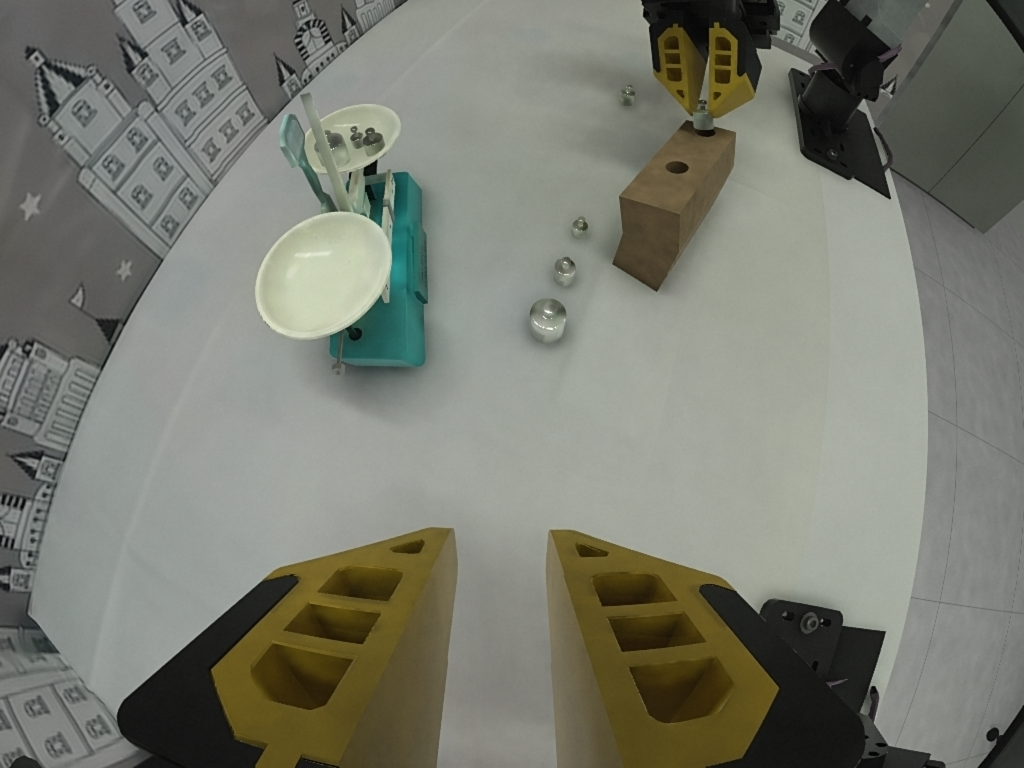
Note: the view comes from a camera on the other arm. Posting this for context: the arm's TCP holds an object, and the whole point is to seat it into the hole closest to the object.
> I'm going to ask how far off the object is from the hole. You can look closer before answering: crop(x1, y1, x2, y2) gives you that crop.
crop(660, 60, 760, 160)
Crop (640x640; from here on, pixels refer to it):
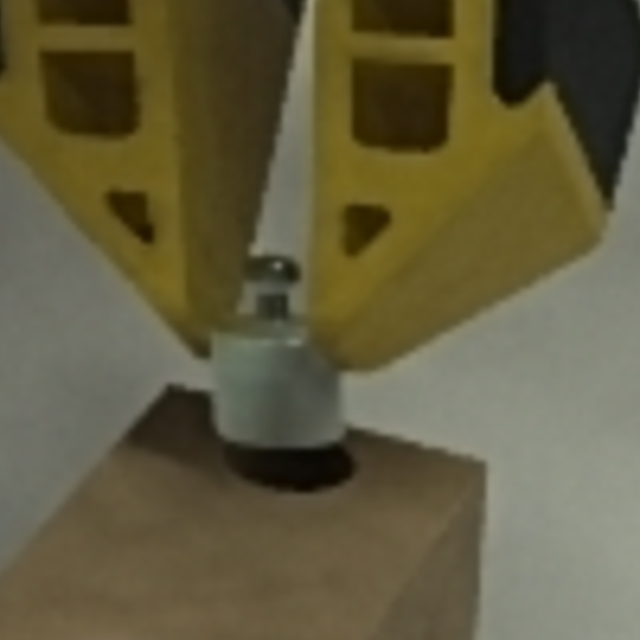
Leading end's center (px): (280, 434)
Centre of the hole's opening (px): (289, 460)
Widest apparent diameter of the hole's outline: 133 px
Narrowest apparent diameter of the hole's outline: 61 px
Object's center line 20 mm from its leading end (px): (270, 265)
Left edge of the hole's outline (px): (223, 454)
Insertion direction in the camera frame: [0.25, 0.50, 0.83]
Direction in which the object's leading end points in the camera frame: [0.21, 0.69, 0.69]
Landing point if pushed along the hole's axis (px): (279, 477)
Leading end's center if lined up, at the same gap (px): (290, 418)
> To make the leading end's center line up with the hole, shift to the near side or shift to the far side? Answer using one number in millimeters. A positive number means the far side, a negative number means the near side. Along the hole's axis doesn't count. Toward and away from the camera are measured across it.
4.3
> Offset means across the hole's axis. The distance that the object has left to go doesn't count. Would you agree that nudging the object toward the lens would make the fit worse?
Yes
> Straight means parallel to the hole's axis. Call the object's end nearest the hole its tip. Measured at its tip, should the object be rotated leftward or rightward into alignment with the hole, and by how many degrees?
Leftward, 3.1°
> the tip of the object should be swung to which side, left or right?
left
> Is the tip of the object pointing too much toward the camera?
Yes
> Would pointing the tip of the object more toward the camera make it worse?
Yes
